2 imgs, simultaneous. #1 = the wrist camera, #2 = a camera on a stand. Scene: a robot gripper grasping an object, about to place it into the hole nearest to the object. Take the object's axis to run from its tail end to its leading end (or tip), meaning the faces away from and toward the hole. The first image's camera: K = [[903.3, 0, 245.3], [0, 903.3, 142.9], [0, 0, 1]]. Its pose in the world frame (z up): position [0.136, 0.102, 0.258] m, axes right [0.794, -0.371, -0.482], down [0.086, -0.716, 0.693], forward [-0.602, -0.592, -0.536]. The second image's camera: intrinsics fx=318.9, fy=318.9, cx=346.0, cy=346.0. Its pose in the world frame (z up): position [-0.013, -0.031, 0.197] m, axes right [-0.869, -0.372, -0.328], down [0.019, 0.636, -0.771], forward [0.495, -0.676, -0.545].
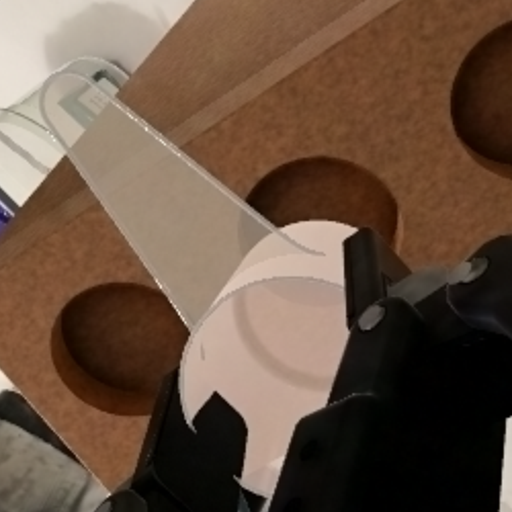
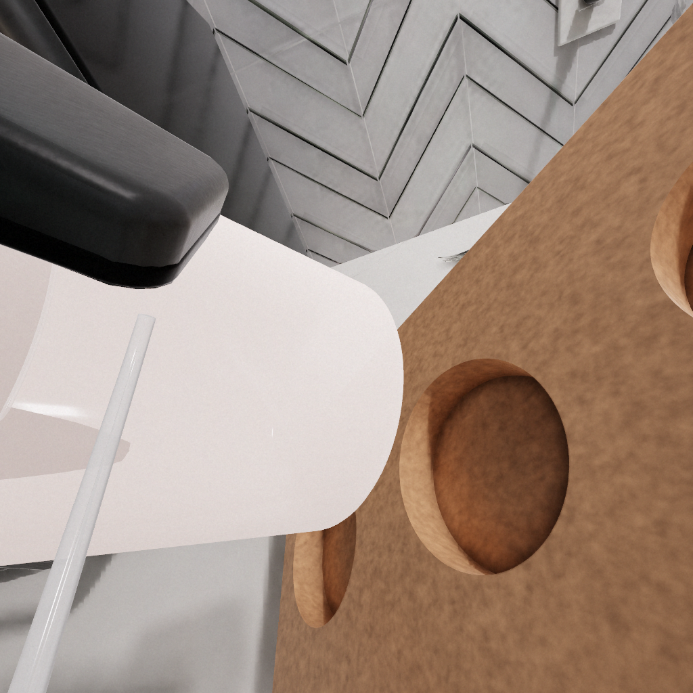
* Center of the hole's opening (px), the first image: [319, 233]
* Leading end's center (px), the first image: [321, 303]
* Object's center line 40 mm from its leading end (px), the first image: [303, 375]
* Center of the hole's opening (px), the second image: [462, 452]
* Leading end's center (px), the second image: [330, 397]
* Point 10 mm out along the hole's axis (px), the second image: [430, 442]
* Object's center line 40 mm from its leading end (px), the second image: [63, 346]
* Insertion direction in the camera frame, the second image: [0.86, 0.36, 0.38]
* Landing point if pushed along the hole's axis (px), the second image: [464, 442]
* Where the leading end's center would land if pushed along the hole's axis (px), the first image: [319, 240]
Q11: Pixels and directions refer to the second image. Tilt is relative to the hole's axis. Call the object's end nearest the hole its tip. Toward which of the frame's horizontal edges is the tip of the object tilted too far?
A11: Toward the top edge
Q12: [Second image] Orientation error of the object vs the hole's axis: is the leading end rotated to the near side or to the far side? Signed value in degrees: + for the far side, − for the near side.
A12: 8
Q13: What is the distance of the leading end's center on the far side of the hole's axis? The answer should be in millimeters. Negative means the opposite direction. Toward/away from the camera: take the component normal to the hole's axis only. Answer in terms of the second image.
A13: 0.1
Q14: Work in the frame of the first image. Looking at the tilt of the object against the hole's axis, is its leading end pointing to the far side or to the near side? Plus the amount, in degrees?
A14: Far side, 8 degrees
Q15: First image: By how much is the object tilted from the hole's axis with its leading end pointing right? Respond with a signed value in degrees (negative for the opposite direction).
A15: 6
